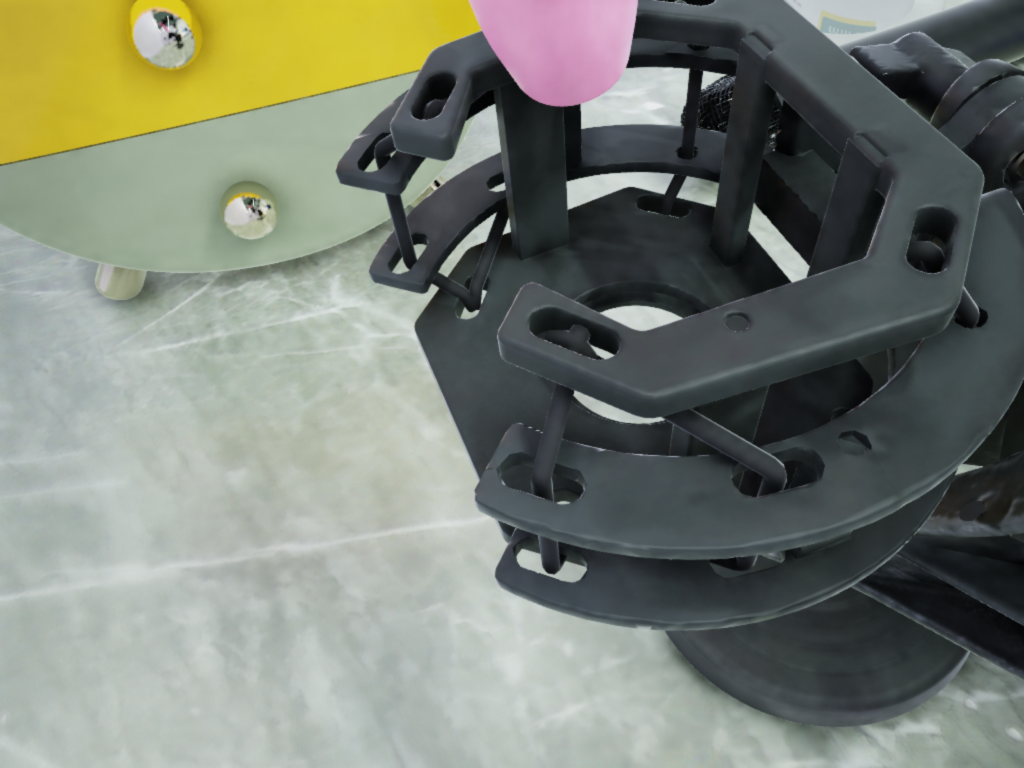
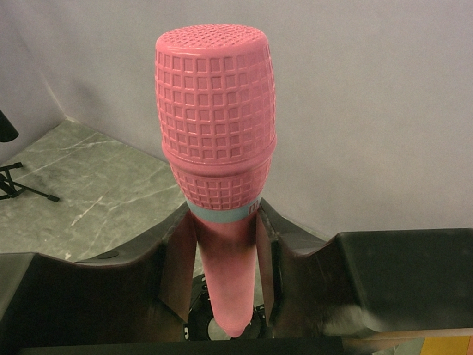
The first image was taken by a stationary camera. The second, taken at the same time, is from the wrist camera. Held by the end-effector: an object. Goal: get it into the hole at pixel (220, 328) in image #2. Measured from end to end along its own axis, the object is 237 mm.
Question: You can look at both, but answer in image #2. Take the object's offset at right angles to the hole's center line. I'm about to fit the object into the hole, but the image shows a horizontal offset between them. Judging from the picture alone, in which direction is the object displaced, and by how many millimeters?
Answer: Right, 16 mm.
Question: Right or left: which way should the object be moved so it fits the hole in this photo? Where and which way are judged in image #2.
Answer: left
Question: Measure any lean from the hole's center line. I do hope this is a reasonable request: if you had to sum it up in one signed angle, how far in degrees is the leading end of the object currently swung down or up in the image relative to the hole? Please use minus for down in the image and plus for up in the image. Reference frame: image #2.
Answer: -13°
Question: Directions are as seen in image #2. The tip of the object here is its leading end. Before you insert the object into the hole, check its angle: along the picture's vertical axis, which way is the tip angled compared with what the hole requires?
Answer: Down
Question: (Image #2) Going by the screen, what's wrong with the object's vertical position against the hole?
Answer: It's low
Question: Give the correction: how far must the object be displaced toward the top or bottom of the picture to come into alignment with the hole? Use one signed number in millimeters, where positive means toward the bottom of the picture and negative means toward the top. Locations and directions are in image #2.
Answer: -5 mm
